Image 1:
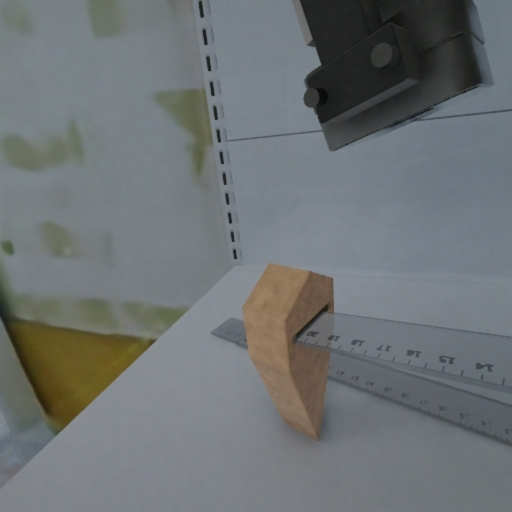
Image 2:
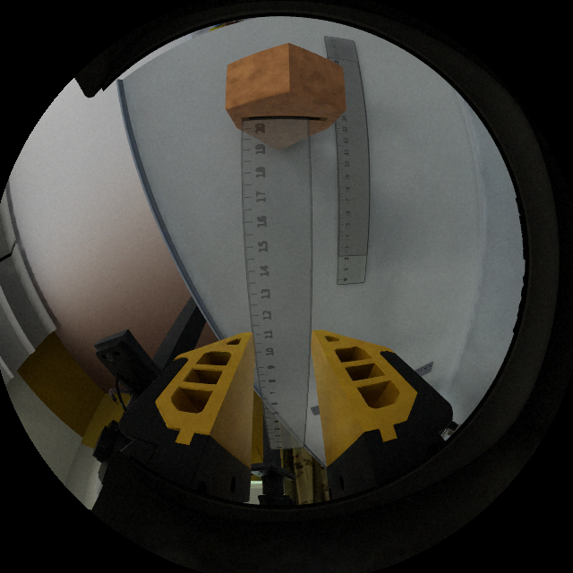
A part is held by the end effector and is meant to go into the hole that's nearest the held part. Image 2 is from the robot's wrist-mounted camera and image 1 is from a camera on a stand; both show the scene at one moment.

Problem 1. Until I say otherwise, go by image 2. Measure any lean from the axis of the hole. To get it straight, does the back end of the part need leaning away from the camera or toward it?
Away from the camera
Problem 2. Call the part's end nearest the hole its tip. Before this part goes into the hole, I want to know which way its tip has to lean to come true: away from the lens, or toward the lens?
Toward the lens
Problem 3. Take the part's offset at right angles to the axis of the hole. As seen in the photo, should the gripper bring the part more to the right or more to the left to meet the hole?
It should bring it more to the right.
